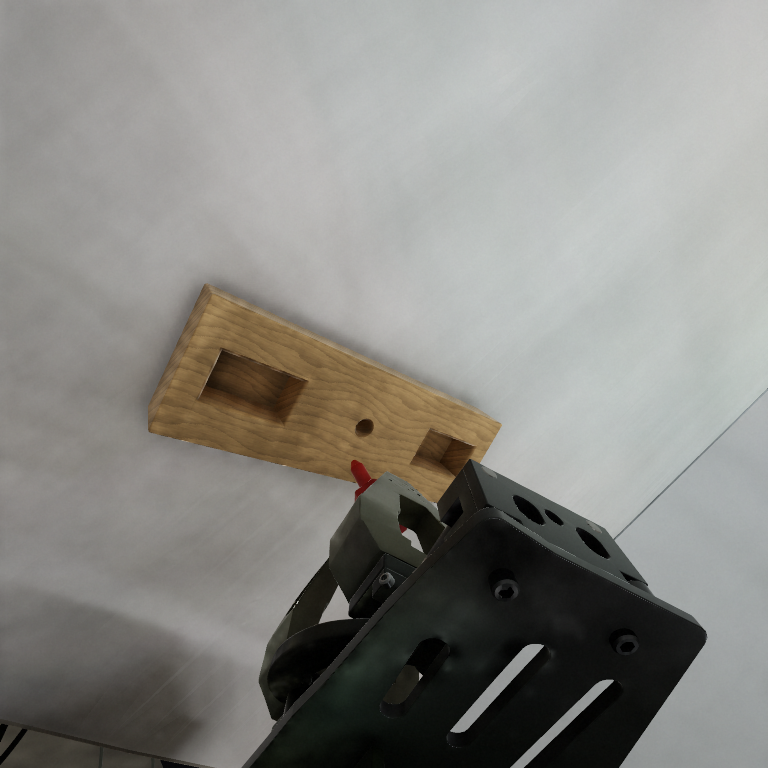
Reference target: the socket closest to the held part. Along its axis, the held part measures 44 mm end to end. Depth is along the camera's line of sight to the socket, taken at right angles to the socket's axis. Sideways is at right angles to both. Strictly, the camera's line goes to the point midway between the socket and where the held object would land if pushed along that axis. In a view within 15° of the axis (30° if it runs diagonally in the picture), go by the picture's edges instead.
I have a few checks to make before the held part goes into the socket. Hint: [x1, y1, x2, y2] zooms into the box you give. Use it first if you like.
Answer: [290, 390, 410, 510]
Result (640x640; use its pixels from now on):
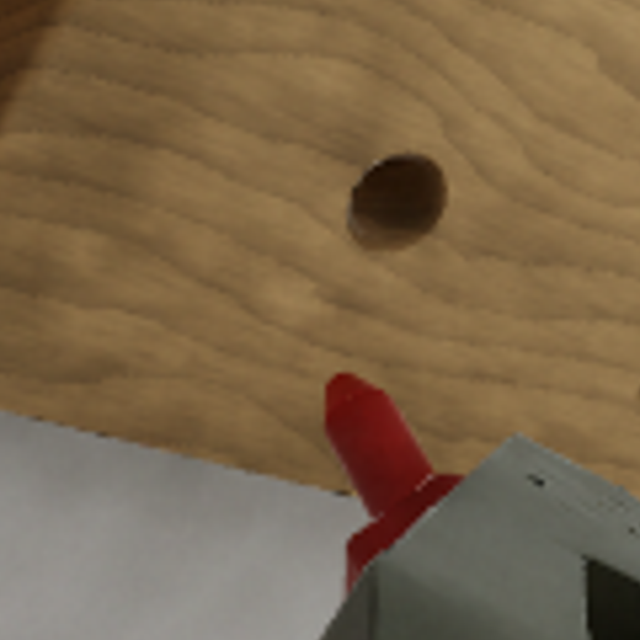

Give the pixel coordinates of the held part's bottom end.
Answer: (340, 383)

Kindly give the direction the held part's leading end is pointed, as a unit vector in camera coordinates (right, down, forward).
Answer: [-0.42, -0.50, 0.76]

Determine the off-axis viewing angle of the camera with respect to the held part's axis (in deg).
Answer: 47

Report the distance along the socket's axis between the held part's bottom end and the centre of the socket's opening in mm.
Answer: 13 mm

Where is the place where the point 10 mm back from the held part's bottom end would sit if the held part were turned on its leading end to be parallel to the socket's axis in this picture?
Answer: (383, 440)

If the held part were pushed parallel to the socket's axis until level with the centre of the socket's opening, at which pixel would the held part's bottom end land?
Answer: (287, 315)

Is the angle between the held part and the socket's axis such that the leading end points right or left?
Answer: Right

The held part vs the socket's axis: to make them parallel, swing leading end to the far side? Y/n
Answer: Yes

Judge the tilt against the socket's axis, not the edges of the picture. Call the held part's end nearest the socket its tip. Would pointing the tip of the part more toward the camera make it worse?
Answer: Yes

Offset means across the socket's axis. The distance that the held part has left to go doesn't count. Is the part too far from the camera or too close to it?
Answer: Too far from the camera, by 2 mm.

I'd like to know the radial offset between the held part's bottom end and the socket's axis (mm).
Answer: 15
